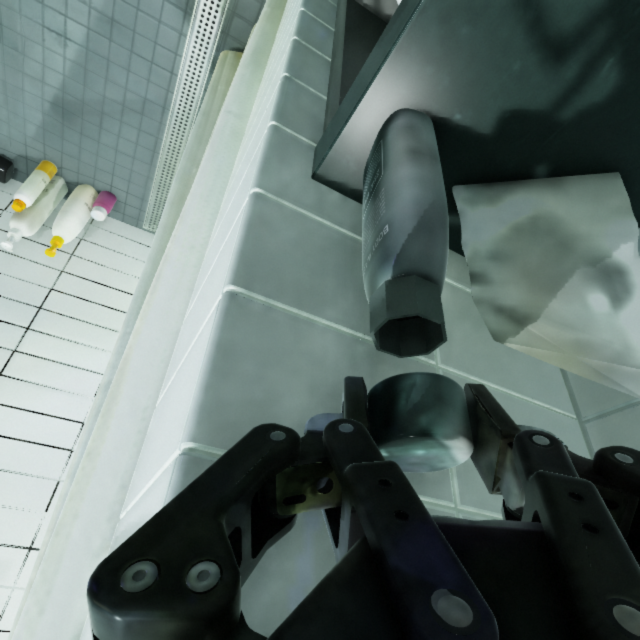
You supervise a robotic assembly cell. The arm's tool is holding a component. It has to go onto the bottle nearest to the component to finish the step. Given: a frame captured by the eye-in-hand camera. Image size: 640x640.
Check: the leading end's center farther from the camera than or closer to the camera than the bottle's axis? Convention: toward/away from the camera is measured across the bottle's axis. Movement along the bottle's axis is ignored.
farther
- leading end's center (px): (414, 394)
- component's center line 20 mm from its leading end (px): (419, 446)
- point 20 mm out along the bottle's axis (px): (413, 380)
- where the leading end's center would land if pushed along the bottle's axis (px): (409, 340)
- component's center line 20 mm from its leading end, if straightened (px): (418, 447)
